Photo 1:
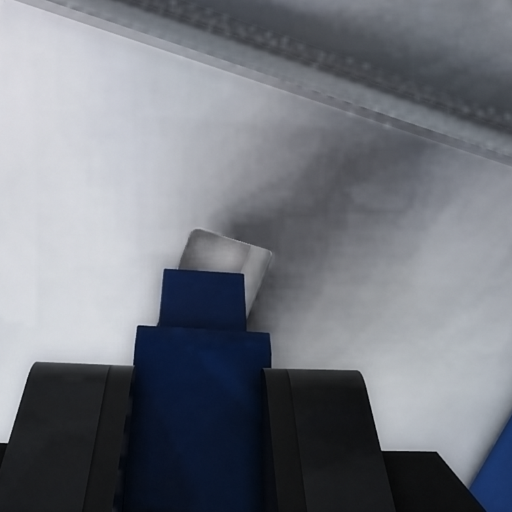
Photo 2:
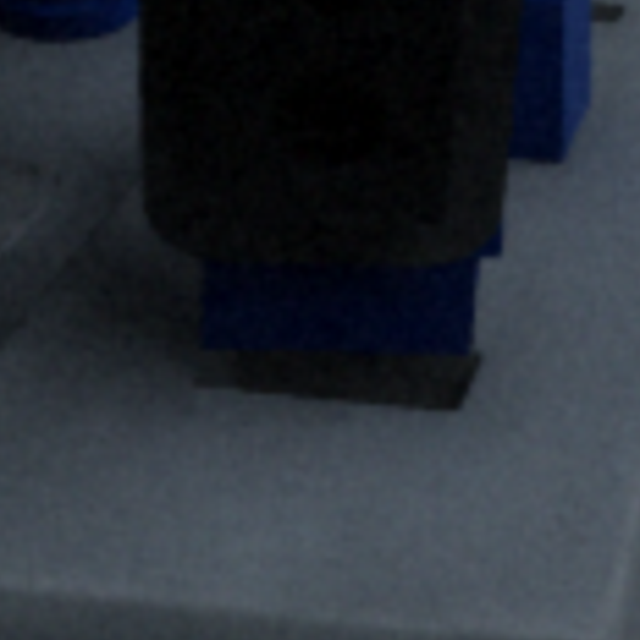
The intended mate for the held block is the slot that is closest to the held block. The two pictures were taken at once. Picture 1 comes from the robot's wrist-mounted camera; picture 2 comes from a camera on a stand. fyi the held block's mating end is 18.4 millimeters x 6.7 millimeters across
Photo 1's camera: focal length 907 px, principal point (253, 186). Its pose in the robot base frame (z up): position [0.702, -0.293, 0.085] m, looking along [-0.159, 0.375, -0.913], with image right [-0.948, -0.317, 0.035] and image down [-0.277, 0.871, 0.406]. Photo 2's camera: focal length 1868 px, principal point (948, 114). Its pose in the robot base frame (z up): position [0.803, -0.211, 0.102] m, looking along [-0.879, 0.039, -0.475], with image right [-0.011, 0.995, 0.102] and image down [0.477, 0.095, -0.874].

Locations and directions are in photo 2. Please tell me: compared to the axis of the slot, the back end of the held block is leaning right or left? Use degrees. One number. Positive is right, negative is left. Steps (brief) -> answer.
Leading end at (341, 325)
10 mm back along its center line: (347, 209)
If it were straight, that would be at (334, 210)
The difference has a component of 13.1 px right
At about 14.88 px/mm, that's 13.1 / 14.88 = 0.9 mm
Its back end leans asin(0.9 / 10) = 5° that way, so its leading end points left
Final answer: +5

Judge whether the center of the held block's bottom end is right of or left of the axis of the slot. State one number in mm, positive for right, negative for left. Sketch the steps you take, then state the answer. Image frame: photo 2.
Leading end at (341, 325), slot at (339, 368)
Gap along the axis ≈ 3.9 mm
Pushed straight in, it lands at (344, 367)
Its miss has a component of 4.6 px right
Scale that way ≈ 14.22 px/mm
Offset = 4.6 / 14.22 = 0.3 mm
Final answer: +0.3

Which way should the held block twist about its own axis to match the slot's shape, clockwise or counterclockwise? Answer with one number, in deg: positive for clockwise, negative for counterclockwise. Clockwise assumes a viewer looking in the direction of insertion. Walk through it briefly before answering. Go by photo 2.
Across its leading end, its midline runs from (206, 321) to (471, 329)
Matched to the slot, that would run from (213, 305) to (468, 345)
So it's rolled about 13° counterclockwise
Final answer: +13
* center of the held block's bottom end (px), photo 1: (196, 357)
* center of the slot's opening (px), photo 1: (197, 330)
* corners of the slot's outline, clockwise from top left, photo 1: (189, 229), (270, 252), (205, 420), (130, 402)
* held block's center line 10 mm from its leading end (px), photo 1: (193, 440)
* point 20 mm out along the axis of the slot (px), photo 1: (191, 484)
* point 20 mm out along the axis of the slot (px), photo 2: (324, 135)
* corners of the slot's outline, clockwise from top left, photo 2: (226, 327), (481, 350), (457, 410), (190, 386)
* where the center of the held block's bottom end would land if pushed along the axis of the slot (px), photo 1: (197, 333)
